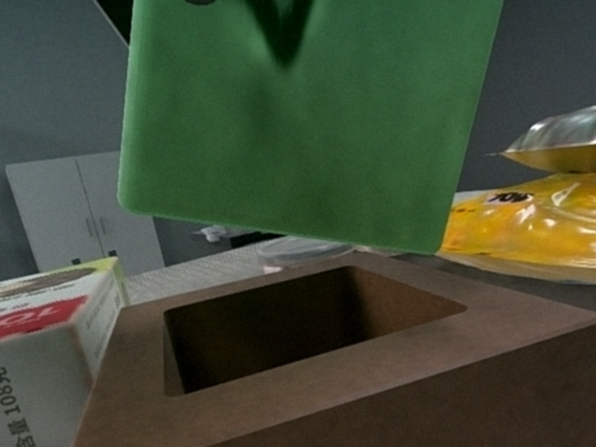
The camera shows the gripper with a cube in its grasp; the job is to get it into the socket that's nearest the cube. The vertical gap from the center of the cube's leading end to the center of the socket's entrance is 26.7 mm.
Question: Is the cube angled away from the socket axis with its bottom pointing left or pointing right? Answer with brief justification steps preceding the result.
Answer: Bottom at (259,218)
50 mm back along its center line: (291,12)
If it were straight, that would be at (219,9)
The difference has a component of 71.4 px right
At about 4.16 px/mm, that's 71.4 / 4.16 = 17.2 mm
Its upper end leans asin(17.2 / 50) = 20° that way, so its bottom points left
Answer: Left
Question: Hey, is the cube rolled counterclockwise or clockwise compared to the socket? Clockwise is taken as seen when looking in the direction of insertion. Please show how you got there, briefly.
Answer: Across its bottom, its midline runs from (122,197) to (371,235)
Matched to the socket, that would run from (122,196) to (373,236)
So it's rolled about 3° counterclockwise
Answer: Counterclockwise
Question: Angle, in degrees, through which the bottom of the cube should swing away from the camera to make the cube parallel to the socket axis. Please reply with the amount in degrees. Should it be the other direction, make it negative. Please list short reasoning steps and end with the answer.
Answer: If it were straight, the cube would be seen about 85° from end-on
It's seen about 86° from end-on
Its upper end leans 86 - 85 = 1° farther from the camera, so its bottom points closer to the camera
Answer: 1
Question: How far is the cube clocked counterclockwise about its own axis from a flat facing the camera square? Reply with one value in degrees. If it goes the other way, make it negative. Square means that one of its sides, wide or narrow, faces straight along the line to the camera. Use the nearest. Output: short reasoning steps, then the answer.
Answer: Across its bottom, its midline runs from (122,197) to (371,235)
Square to the camera, that would run from (128,195) to (383,239)
So it's rolled about 15° counterclockwise
Answer: 15
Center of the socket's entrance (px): (288,309)
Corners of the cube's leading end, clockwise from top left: (124,188), (324,220), (447,259), (117,212)
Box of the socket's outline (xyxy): [162, 264, 479, 400]
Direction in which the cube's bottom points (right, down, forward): [-0.18, 0.96, 0.23]
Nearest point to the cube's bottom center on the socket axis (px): (271,216)
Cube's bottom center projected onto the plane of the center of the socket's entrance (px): (278,312)
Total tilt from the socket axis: 20 degrees
